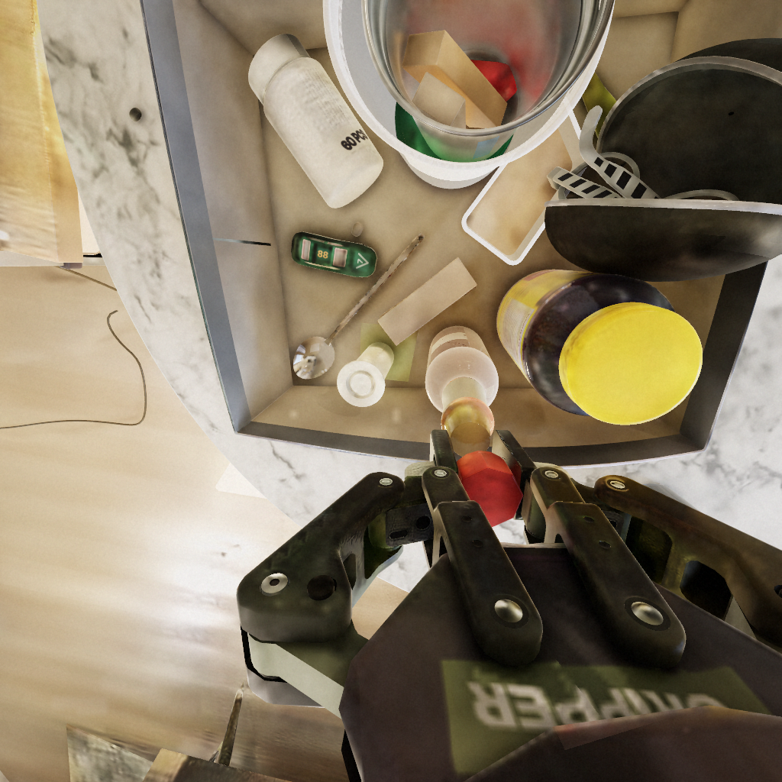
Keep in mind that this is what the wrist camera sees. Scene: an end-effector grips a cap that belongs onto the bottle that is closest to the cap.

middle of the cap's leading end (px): [479, 478]
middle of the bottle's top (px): [470, 440]
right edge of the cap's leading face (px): [510, 473]
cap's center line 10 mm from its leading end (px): [485, 491]
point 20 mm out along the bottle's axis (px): [473, 463]
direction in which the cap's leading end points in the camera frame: [0.01, -0.26, 0.97]

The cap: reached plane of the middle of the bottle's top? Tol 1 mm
no
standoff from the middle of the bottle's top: 25.5 mm
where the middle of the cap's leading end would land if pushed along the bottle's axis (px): [474, 447]
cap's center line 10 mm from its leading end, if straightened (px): [482, 493]
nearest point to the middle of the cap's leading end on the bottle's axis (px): [474, 470]

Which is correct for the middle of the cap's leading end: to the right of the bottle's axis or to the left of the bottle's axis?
right

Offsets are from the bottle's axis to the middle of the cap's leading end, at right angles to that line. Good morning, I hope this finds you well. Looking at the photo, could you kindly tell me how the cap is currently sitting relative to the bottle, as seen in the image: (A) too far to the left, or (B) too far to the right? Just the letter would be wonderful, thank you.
B

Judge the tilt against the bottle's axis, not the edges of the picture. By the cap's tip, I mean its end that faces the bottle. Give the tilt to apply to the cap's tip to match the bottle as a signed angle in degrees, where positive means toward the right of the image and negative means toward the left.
+8°

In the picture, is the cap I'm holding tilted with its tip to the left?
Yes

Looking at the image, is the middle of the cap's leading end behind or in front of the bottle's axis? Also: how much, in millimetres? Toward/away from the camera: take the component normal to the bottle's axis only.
behind, 3.9 mm

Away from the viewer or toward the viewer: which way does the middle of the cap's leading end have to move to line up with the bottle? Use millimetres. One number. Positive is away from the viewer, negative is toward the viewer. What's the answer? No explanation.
-3.9
